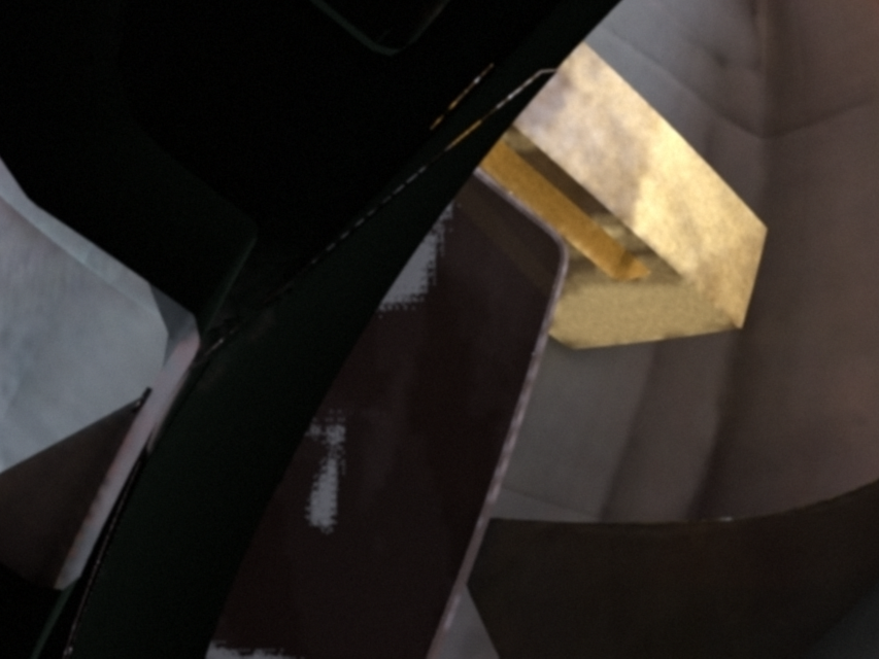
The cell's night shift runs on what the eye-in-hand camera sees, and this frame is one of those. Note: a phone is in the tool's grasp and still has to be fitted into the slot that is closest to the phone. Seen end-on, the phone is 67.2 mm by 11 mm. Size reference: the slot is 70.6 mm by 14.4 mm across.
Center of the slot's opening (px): (540, 197)
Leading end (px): (471, 175)
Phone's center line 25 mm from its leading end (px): (434, 256)
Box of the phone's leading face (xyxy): [374, 93, 563, 242]
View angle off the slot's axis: 57°
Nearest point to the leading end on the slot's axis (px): (533, 209)
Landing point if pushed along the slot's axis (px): (479, 163)
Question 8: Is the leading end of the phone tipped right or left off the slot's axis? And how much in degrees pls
9° left
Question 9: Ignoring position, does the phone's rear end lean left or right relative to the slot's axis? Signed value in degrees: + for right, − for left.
9
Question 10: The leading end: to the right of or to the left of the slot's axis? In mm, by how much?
17.7 mm left
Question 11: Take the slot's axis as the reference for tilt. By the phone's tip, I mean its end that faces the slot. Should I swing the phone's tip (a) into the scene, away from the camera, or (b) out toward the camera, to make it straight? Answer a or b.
b
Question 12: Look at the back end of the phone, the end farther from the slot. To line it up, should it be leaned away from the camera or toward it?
Away
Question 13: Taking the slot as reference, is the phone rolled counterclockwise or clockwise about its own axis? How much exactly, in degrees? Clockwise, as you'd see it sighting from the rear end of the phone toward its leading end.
6° clockwise
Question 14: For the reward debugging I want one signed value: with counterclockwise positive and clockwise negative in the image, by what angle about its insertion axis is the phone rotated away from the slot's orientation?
-6°
